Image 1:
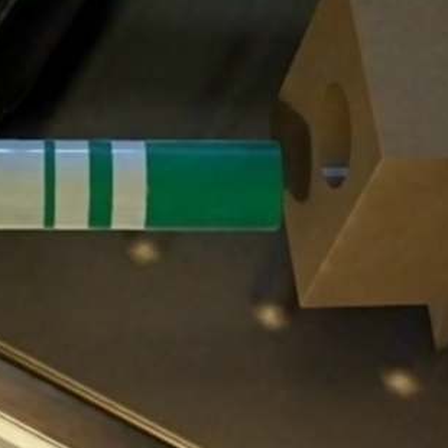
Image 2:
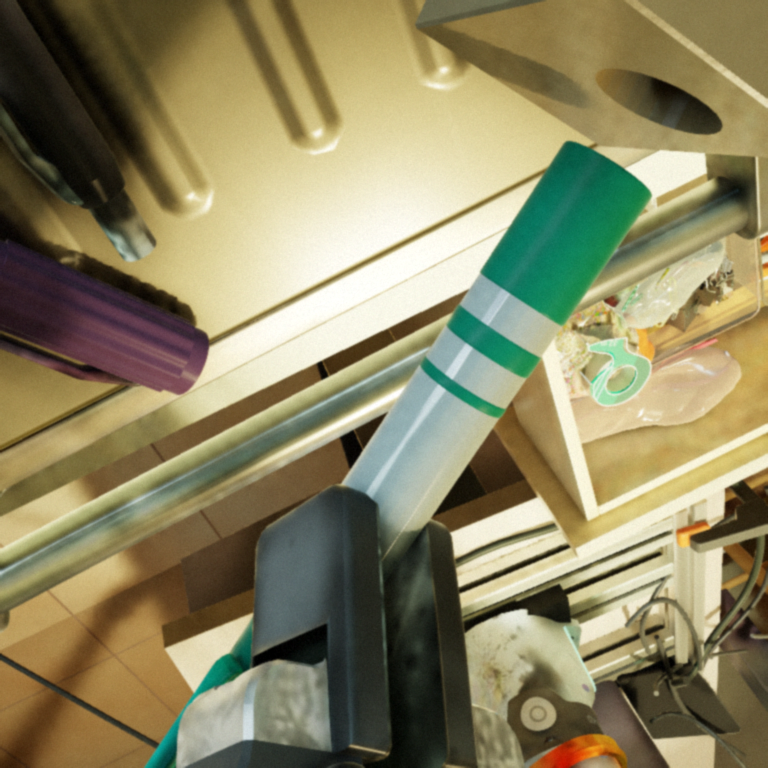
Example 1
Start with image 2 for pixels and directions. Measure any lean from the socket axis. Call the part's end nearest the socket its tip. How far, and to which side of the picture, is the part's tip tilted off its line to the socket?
7.5° to the right

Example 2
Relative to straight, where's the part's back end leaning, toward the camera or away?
It's leaning away from the camera.

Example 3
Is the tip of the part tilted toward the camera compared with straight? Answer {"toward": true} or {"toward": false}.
{"toward": true}

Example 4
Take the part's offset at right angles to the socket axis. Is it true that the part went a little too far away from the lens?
Yes

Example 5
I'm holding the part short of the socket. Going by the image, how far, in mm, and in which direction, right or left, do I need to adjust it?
1.8 mm, right

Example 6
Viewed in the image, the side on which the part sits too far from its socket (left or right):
Left
